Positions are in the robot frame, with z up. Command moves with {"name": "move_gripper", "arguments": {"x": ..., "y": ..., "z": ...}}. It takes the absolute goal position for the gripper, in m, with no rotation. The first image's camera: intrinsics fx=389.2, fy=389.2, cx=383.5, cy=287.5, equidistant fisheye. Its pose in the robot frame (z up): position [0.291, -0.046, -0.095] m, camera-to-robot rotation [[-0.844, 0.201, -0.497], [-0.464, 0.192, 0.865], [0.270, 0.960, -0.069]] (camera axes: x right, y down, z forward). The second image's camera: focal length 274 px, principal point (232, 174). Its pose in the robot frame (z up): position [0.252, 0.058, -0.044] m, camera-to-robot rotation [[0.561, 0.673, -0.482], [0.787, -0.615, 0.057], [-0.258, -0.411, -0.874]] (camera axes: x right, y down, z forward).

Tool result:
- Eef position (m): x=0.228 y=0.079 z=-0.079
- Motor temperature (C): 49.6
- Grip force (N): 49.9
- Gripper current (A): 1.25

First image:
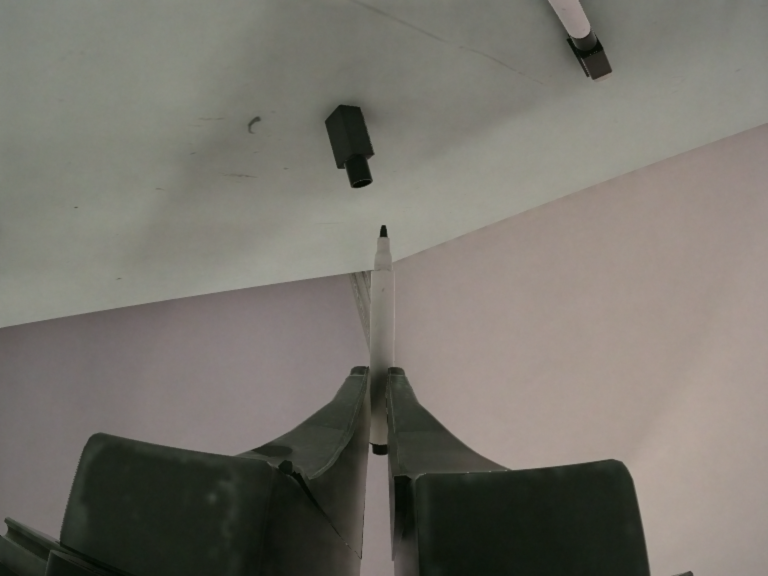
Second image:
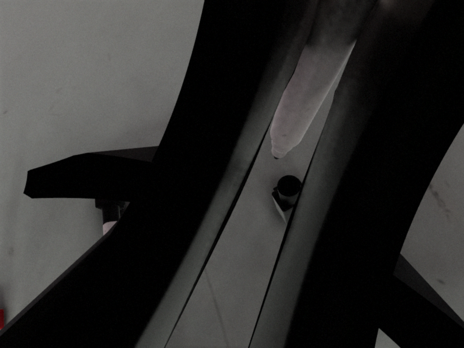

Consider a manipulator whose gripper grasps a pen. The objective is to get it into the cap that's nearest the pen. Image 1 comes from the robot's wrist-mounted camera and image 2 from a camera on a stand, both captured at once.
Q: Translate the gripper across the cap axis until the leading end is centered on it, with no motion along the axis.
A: {"name": "move_gripper", "arguments": {"x": 0.232, "y": 0.079, "z": -0.079}}
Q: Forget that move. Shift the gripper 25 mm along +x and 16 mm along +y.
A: {"name": "move_gripper", "arguments": {"x": 0.253, "y": 0.095, "z": -0.079}}
